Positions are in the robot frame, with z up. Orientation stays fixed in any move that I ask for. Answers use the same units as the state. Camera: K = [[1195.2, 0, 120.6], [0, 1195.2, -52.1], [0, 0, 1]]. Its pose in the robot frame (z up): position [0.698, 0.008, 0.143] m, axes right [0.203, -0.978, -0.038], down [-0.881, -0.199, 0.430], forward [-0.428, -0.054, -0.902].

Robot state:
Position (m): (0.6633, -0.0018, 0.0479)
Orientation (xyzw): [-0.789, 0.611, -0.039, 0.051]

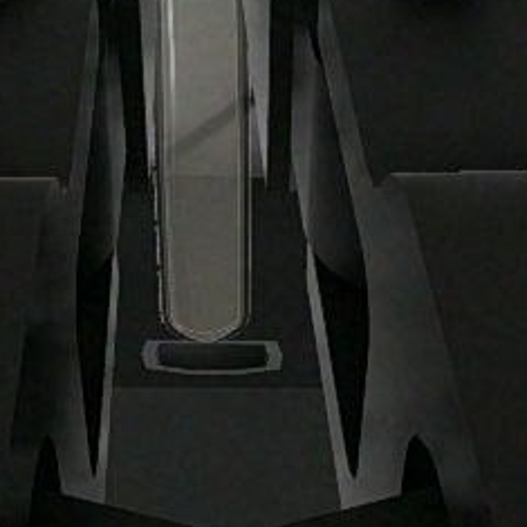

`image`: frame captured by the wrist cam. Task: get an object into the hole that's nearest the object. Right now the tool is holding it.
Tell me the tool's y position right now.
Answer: -0.0018
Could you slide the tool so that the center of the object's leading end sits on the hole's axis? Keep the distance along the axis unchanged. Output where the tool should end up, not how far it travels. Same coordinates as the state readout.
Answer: (0.6634, -0.0024, 0.0497)
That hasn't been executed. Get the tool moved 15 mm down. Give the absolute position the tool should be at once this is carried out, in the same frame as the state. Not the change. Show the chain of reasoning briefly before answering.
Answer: Now at (0.6633, -0.0018, 0.0479)
Move by (0.0000, 0.0000, -0.0150)
x: 0.6633 + 0.0000 = 0.6633
y: -0.0018 + 0.0000 = -0.0018
z: 0.0479 - 0.0150 = 0.0329
So: (0.6633, -0.0018, 0.0329)
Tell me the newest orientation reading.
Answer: [-0.789, 0.611, -0.039, 0.051]
